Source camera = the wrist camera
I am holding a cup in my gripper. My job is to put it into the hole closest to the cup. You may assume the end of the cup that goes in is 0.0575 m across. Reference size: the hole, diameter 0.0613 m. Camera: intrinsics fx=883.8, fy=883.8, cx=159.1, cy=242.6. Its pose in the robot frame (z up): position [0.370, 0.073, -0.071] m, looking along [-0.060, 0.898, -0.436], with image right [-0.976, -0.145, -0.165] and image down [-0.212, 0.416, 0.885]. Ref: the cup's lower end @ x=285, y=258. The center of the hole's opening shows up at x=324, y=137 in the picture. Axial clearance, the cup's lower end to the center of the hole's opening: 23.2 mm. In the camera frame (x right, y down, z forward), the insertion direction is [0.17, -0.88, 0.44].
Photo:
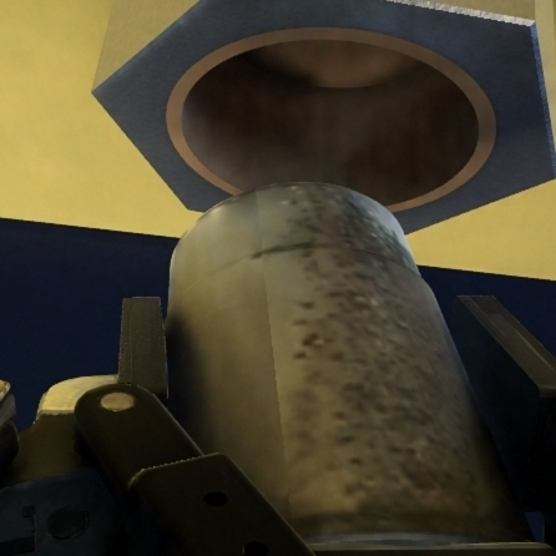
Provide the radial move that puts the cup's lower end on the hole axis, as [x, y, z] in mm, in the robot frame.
[-2.4, -12.1, 0.0]
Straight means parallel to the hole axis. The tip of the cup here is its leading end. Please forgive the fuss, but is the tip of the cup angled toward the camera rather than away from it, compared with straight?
No
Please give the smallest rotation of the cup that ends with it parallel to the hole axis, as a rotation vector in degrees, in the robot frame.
[-15, 9, 0]
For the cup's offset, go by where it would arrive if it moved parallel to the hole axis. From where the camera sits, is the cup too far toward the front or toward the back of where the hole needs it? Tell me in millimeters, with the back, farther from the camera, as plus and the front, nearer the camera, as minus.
+11.1 mm
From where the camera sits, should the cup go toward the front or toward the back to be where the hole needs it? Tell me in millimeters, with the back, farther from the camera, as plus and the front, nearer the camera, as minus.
-11.1 mm
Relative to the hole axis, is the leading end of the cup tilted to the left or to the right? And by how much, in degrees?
left, 12°
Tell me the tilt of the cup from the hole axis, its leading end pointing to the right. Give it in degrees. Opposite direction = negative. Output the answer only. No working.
-12
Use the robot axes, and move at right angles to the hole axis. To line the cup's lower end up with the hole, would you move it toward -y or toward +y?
-y
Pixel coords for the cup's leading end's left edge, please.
x=169, y=264
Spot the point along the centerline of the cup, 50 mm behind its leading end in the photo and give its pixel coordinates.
x=319, y=486
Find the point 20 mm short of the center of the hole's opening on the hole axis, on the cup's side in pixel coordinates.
x=315, y=221
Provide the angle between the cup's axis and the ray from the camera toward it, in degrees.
52°
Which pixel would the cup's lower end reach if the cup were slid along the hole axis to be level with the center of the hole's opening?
x=296, y=163
